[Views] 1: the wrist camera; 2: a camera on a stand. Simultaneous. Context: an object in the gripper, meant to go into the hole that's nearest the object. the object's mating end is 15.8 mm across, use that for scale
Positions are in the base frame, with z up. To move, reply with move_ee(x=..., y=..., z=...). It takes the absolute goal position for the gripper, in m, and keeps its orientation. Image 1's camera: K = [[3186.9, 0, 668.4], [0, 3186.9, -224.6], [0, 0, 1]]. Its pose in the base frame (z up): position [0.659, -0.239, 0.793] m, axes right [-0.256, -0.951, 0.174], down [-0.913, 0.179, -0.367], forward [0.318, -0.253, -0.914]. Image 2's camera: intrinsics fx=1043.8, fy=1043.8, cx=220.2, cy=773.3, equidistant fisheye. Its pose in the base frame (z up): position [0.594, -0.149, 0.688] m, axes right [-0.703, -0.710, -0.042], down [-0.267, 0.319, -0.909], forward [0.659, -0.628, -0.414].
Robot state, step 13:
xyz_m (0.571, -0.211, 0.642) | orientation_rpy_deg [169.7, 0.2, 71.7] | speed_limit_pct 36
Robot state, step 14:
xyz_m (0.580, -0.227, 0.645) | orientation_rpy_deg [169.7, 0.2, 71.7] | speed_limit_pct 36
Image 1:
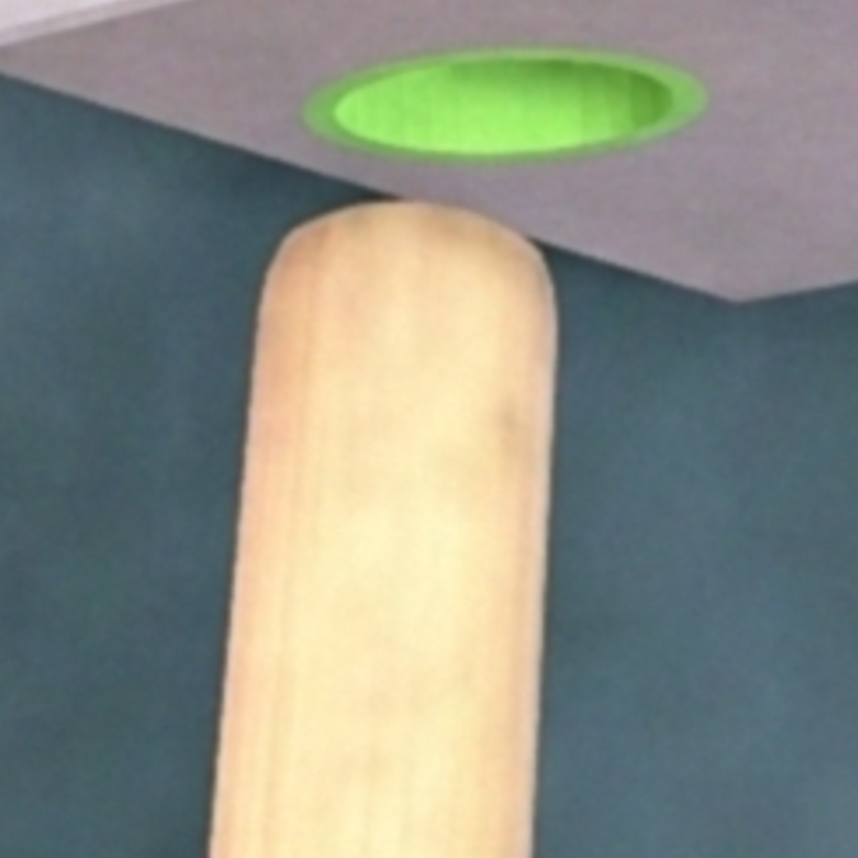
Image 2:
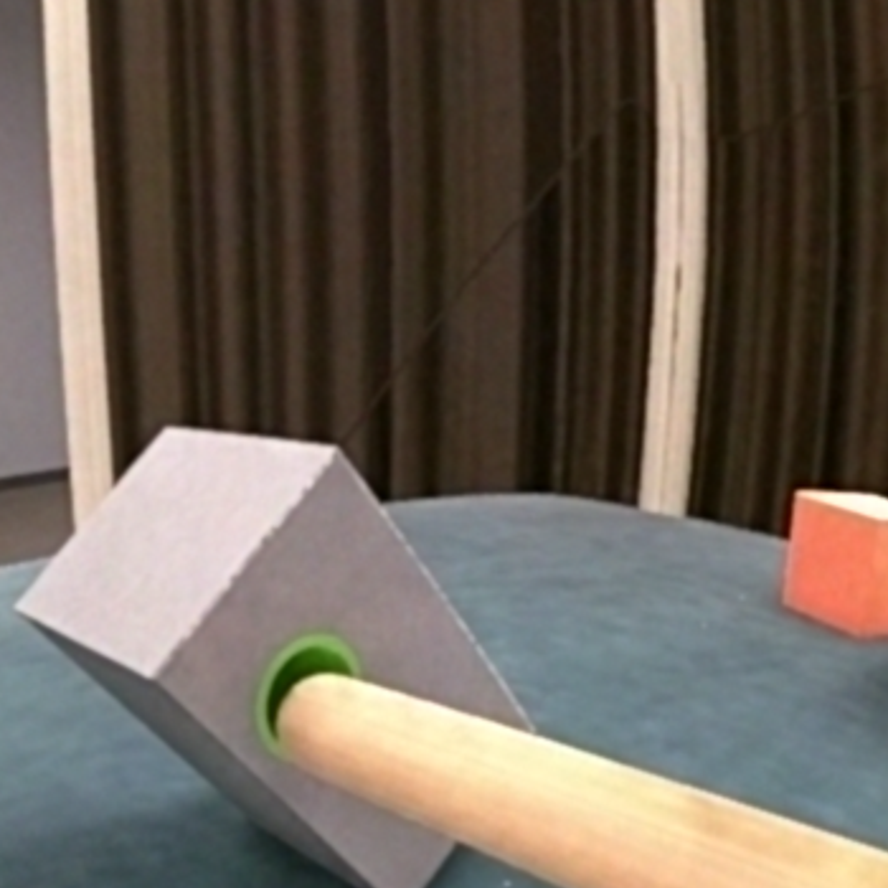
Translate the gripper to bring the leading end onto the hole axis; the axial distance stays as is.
move_ee(x=0.579, y=-0.232, z=0.645)
